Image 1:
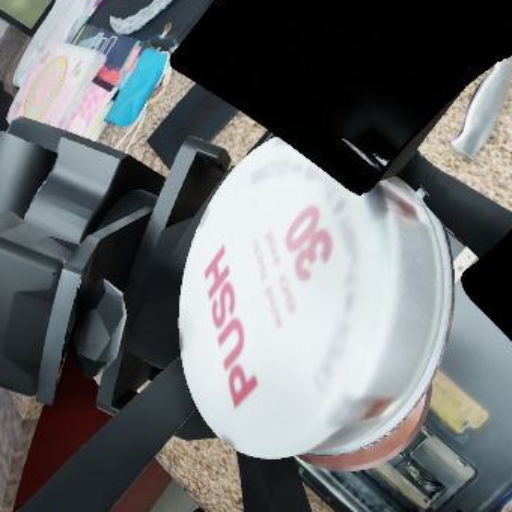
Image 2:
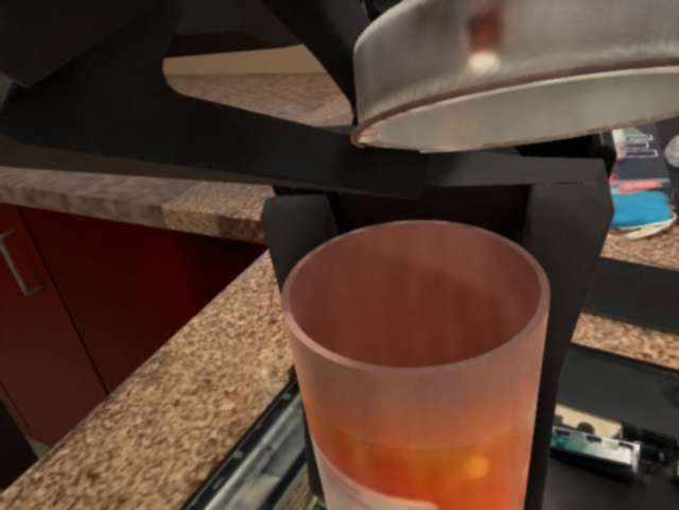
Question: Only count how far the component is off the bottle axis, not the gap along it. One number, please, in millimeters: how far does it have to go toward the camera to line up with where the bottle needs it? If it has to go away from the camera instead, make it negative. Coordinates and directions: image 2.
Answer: +5.8 mm
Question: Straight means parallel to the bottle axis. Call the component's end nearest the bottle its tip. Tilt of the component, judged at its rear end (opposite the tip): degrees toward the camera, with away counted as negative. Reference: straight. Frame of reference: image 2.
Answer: -26.8°
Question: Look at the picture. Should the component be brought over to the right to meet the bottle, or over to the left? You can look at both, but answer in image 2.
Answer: left
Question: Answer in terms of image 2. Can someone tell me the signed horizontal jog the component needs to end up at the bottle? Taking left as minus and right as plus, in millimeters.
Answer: -20.5 mm
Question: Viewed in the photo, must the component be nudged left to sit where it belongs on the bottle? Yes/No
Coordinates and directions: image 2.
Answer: Yes
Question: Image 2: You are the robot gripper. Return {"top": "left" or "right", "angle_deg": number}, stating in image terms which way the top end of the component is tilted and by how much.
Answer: {"top": "left", "angle_deg": 4.8}
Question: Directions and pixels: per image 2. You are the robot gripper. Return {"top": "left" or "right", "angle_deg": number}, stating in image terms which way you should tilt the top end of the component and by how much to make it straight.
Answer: {"top": "right", "angle_deg": 4.8}
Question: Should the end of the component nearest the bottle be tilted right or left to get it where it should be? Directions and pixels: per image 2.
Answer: left
